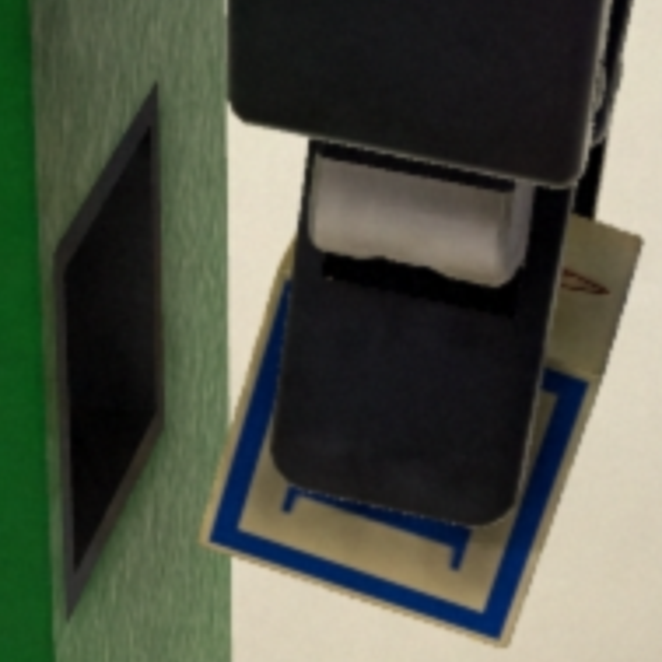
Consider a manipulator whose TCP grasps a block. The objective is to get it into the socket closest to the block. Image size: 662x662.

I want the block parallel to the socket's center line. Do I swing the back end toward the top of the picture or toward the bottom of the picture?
up
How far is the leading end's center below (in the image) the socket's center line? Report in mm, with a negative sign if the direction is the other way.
-2.3
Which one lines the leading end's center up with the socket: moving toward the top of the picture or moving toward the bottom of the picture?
down
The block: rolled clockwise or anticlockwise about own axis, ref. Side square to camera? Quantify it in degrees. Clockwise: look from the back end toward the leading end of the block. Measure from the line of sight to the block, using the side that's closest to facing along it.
anticlockwise, 28.2°
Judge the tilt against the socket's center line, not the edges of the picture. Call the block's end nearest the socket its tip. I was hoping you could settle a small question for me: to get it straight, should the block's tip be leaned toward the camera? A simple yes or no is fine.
No
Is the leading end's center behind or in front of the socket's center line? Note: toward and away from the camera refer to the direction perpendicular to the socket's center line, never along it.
behind
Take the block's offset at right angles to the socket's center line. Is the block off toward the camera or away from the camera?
away from the camera
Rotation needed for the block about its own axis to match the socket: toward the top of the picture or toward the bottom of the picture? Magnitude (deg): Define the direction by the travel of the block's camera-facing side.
down, 1.8°
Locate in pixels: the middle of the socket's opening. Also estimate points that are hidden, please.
(113, 346)
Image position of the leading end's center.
(271, 336)
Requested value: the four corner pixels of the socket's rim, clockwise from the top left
(150, 123), (156, 412), (74, 577), (63, 270)
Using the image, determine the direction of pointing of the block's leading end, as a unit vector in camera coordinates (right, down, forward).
[-0.95, -0.32, 0.01]
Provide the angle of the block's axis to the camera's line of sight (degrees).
85.8°
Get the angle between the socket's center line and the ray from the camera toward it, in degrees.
76.8°
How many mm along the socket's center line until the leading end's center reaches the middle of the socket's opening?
13.4 mm
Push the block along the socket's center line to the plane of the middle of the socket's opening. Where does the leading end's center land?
(128, 322)
